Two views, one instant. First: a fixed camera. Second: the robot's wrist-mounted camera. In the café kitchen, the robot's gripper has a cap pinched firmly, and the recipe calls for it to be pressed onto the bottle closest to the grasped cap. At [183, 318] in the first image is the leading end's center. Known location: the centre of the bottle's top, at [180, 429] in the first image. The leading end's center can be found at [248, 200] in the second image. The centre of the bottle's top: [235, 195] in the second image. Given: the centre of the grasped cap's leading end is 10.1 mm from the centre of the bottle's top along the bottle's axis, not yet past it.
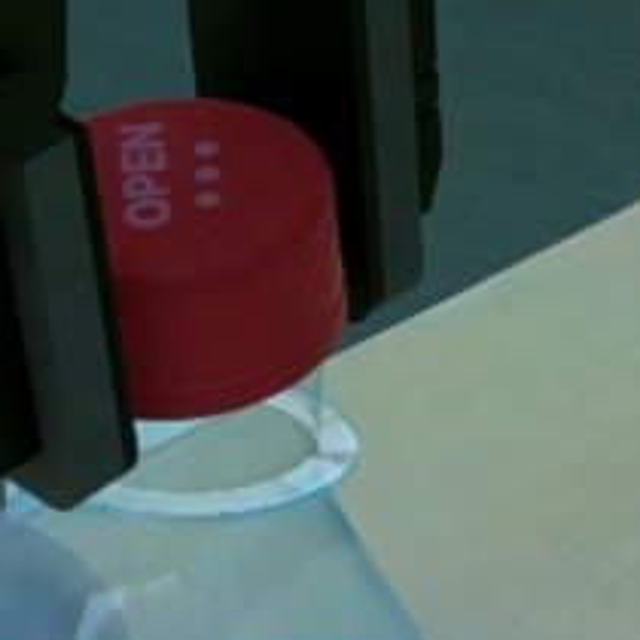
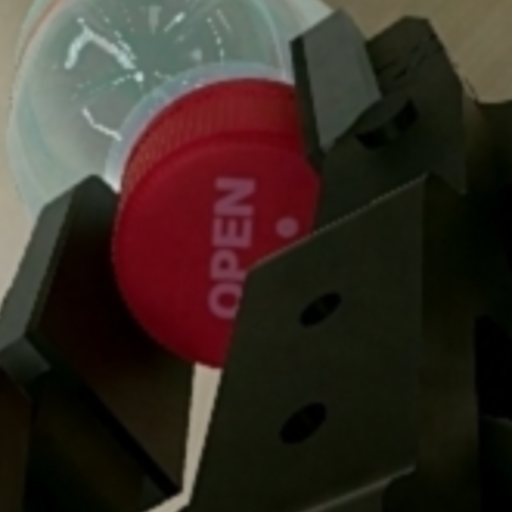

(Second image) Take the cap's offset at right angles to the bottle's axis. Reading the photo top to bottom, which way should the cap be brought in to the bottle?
Toward the bottom
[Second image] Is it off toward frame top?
Yes
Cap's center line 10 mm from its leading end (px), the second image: [248, 240]
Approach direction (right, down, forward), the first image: [-0.11, 0.93, 0.35]
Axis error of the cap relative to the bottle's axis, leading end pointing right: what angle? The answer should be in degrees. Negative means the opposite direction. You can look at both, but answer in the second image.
8.9
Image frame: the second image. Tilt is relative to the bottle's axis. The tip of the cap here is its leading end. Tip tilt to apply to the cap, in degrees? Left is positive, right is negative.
+8.9°
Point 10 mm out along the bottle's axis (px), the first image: [185, 327]
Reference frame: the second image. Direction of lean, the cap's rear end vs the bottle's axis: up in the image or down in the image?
Down
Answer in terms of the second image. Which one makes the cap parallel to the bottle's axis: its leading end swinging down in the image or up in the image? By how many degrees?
12.5° down
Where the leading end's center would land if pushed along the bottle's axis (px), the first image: [179, 421]
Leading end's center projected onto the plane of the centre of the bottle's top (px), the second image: [235, 182]
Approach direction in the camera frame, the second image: [-0.14, -0.26, 0.96]
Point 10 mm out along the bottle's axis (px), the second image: [248, 214]
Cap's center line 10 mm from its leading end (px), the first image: [173, 228]
